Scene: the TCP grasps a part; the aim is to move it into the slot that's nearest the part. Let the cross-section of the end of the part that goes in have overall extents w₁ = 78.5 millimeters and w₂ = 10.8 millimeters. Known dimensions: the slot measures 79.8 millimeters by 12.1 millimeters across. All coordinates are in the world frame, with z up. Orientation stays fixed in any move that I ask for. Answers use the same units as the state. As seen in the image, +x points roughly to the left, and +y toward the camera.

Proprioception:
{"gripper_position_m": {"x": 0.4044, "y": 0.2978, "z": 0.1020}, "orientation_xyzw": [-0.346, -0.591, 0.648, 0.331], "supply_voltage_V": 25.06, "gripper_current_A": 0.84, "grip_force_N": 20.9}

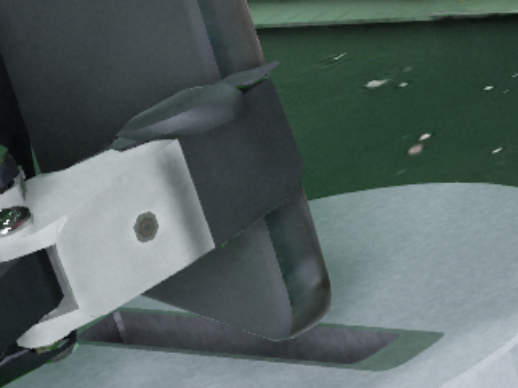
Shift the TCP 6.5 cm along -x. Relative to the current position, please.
{"x": -0.0650, "y": 0.0000, "z": 0.0000}
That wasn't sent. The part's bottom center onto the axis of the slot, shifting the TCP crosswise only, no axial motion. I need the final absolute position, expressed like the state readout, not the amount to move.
{"x": 0.4016, "y": 0.3016, "z": 0.1020}
